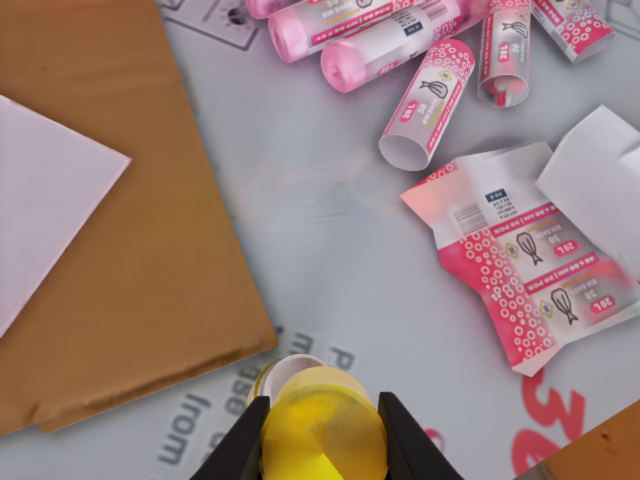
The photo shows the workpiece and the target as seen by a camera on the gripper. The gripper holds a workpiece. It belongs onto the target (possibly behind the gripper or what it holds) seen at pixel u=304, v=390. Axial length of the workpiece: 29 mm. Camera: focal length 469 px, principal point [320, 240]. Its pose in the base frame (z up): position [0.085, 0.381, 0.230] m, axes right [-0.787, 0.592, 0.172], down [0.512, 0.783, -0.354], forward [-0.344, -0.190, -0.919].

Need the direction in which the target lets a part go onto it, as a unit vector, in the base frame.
[0.00, 0.00, -1.00]

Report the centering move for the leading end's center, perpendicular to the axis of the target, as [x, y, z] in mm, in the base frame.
[-1.3, -7.9, 0.0]

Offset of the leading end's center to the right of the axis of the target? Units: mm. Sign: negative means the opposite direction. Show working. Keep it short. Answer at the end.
Leading end at [322, 418], target at [304, 390]
Gap along the axis ≈ 7.2 mm
Pushed straight on, it lands at [317, 418]
Its miss has a component of 13.7 px right
Scale that way ≈ 3.65 px/mm
Offset = 13.7 / 3.65 = 3.8 mm
Answer: 3.8

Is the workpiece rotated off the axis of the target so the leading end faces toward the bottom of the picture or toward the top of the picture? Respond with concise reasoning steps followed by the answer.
Leading end at [322, 418]
20 mm back along its center line: [323, 440]
If it were straight, that would be at [338, 417]
The difference has a component of 22.3 px toward the bottom of the picture
At about 5.05 px/mm, that's 22.3 / 5.05 = 4.4 mm
Its rear end leans asin(4.4 / 20) = 13° that way, so its leading end points toward the top of the picture
Answer: up

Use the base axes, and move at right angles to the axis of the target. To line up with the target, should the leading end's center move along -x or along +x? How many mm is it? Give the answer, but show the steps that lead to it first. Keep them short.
Move right ≈ -3.7 mm, along [-0.80, 0.60, 0.00]
Move toward the bottom of the picture ≈ -7.1 mm, along [0.60, 0.80, 0.00]
x: -3.7 × -0.8 + -7.1 × 0.6 = -1.3 mm
Answer: -x, 1.3 mm

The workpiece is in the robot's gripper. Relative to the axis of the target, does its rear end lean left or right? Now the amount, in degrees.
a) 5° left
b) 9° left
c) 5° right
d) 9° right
b

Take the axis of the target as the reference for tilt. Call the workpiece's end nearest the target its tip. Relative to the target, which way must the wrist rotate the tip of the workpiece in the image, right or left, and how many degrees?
Left, 9 degrees

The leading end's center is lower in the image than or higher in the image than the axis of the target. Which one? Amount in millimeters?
lower, 7.1 mm

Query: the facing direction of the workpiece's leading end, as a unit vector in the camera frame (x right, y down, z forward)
[0.00, 0.14, 0.99]

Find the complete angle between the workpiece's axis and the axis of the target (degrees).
16°
